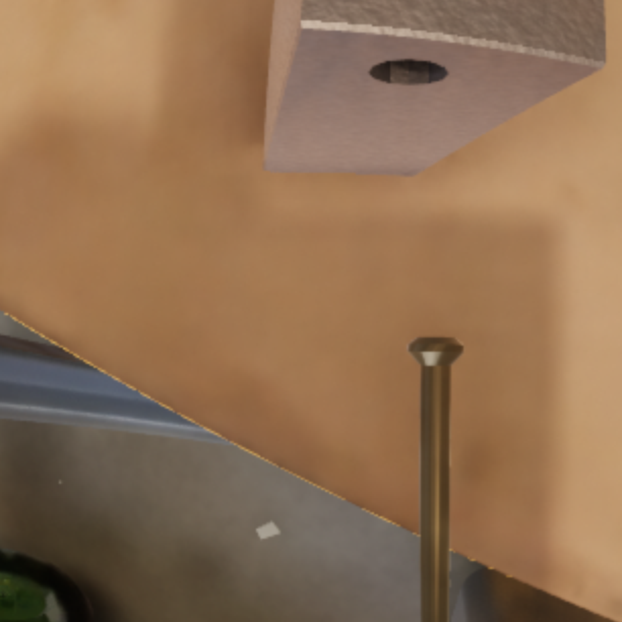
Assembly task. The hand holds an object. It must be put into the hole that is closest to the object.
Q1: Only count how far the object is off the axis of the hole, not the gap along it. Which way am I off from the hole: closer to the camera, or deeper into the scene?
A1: Closer to the camera.
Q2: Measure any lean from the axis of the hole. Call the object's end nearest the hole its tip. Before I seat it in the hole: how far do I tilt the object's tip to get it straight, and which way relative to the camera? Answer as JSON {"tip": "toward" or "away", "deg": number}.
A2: {"tip": "toward", "deg": 6}
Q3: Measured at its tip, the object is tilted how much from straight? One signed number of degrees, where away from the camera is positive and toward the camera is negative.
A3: +6°
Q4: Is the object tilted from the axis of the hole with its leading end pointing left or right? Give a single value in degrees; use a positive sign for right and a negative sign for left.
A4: 0
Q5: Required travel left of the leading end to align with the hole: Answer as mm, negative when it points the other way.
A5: +2.8
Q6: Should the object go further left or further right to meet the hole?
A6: left
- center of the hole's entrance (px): [408, 72]
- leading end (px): [436, 337]
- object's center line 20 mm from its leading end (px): [434, 569]
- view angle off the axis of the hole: 71 deg
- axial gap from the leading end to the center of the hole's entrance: 24.1 mm
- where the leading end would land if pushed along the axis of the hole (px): [440, 59]
